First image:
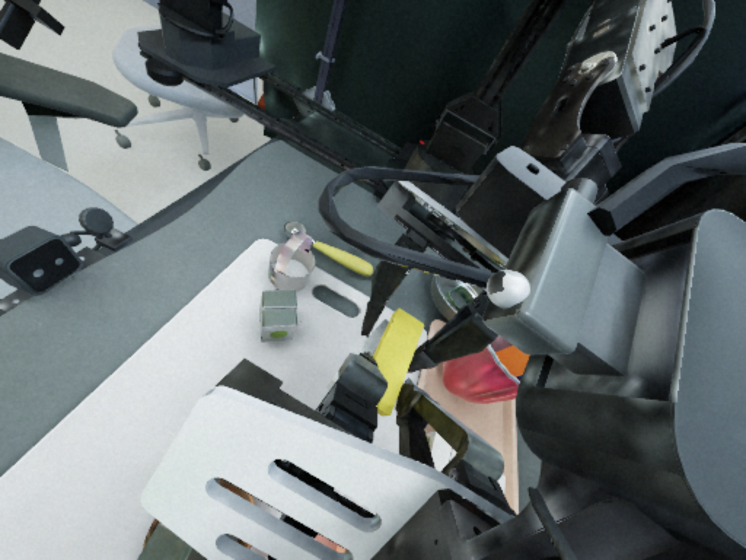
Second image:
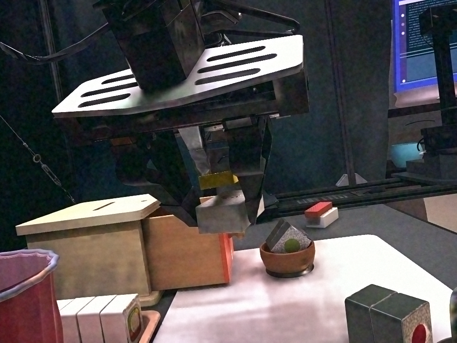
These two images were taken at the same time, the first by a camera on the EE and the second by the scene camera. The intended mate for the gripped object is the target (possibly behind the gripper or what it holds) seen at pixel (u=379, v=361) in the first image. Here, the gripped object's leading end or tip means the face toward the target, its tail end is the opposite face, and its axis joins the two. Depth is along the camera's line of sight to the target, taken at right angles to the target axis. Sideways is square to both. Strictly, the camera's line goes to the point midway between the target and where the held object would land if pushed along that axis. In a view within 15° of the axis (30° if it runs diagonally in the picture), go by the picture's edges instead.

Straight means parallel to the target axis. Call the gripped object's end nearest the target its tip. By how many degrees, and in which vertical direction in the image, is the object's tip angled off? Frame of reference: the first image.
5° up
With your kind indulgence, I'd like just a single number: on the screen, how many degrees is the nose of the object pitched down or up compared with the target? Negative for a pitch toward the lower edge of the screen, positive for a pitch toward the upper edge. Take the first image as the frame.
+5°
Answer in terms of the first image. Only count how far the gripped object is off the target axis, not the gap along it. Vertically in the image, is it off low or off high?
Low
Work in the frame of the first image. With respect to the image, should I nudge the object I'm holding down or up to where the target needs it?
up
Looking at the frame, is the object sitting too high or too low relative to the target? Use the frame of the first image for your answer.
Too low
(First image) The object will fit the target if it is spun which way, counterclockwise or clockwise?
clockwise
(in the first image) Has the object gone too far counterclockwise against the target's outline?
Yes
